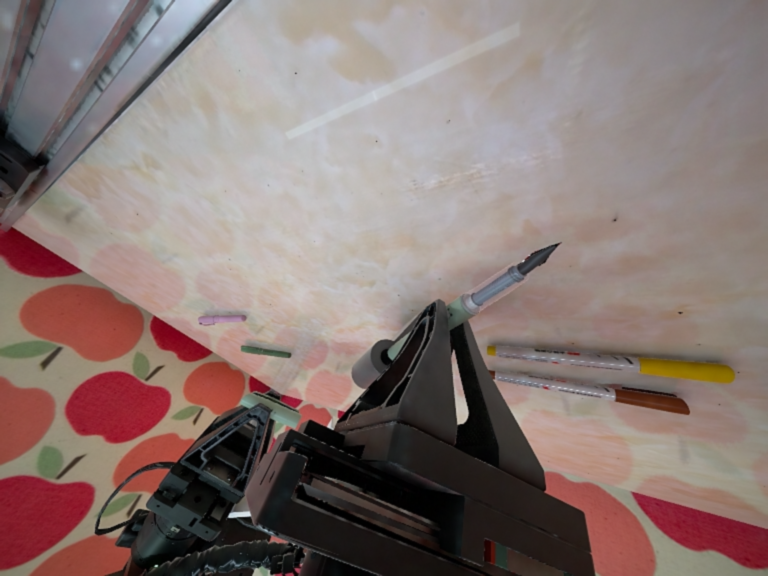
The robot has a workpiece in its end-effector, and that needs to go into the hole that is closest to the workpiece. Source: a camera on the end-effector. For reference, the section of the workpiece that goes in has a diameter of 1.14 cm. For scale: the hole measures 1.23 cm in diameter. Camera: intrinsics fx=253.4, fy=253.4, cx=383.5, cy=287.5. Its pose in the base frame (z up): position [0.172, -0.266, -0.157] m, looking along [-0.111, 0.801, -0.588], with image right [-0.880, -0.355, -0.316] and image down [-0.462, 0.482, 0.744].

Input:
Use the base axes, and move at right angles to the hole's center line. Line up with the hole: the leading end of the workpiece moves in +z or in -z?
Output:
+z
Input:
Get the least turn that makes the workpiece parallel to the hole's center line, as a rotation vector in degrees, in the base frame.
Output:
[-4, 0, 4]
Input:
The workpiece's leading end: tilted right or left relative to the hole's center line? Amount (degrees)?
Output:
Left, 5.5 deg
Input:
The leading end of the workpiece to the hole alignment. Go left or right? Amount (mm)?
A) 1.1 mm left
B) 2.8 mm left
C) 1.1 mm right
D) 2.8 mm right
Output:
B
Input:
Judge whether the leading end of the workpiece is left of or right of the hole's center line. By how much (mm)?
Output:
Right, 2.8 mm
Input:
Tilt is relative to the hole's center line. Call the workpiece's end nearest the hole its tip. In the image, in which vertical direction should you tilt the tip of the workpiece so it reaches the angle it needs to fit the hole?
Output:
Up
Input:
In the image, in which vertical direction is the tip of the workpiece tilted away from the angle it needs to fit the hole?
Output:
Down
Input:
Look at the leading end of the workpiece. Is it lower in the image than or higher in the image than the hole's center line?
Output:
Higher
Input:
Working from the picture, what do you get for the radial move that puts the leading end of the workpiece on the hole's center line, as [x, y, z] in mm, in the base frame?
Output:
[2.0, 0.0, 2.7]
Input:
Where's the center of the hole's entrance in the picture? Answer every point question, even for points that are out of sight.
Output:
(388, 357)
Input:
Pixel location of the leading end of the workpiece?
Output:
(392, 354)
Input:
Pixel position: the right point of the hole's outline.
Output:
(396, 358)
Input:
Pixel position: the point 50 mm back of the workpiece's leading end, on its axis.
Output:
(433, 327)
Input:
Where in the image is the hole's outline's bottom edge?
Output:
(388, 365)
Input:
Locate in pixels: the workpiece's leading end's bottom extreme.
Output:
(393, 361)
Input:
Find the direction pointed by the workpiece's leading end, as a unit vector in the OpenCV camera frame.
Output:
[-0.44, 0.50, 0.74]
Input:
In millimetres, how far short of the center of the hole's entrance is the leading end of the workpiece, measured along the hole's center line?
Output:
1.7 mm
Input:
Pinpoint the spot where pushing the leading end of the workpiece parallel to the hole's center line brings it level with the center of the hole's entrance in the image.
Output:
(392, 355)
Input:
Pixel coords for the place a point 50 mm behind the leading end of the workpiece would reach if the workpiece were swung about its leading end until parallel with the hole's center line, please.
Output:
(426, 330)
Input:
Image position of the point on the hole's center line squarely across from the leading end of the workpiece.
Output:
(389, 356)
